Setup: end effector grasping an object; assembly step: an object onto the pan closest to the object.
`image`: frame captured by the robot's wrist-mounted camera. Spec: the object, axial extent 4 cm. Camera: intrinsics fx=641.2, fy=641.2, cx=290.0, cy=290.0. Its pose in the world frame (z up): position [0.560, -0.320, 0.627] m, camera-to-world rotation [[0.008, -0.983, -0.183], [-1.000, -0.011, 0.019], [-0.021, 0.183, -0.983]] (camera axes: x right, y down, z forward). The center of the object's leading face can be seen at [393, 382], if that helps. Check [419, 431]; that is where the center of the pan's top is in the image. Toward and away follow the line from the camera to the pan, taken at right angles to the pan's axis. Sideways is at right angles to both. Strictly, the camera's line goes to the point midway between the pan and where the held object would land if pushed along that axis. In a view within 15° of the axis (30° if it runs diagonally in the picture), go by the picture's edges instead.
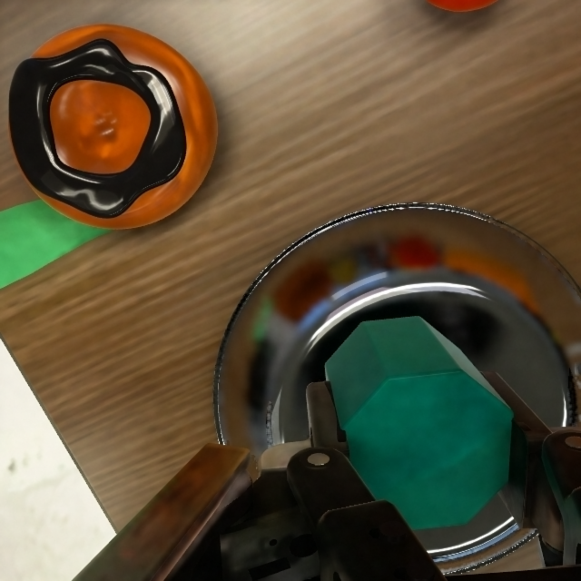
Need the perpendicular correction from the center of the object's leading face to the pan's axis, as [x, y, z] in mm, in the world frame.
[-21.7, -11.2, 0.0]
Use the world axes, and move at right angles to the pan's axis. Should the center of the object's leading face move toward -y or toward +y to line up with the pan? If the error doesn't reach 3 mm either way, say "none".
-y
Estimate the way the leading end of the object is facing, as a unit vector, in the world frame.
[0.07, 0.06, -1.00]
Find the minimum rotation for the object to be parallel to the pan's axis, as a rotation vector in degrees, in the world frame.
[-3, 4, 0]
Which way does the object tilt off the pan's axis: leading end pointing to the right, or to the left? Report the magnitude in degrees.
Left, 1 degree
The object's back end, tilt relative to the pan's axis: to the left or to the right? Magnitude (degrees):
Right, 1 degree
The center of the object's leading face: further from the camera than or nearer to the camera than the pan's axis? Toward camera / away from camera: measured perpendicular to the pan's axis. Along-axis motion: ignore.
Nearer
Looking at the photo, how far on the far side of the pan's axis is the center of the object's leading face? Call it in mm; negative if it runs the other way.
-24
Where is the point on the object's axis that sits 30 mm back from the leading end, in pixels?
[418, 432]
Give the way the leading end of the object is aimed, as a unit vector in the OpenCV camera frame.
[-0.03, -0.25, 0.97]
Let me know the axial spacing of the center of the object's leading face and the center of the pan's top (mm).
17 mm
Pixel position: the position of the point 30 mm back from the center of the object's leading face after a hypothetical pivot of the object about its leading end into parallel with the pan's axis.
[411, 424]
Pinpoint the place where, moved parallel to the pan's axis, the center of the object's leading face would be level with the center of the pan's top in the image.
[386, 363]
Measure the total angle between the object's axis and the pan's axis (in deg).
5 degrees
